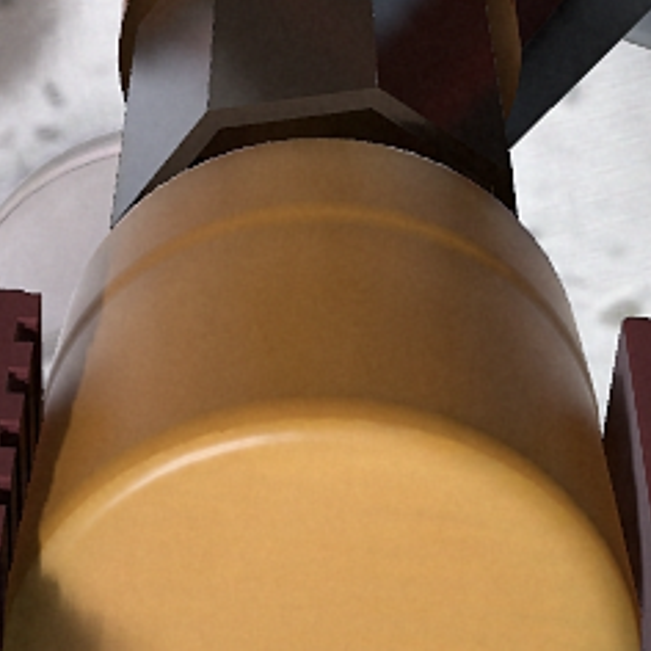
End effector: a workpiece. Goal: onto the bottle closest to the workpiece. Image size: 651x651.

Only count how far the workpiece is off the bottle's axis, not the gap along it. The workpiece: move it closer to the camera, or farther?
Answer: Closer
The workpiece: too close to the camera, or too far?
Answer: Too far
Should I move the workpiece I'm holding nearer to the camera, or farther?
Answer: I should move it nearer.
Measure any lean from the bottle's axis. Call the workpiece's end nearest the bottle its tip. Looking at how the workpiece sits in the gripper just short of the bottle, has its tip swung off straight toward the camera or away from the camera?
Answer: Its tip has swung 4° away from the camera.
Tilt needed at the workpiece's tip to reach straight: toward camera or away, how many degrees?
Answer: Toward, 4°
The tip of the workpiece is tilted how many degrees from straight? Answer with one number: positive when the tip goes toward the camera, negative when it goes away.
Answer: -4°
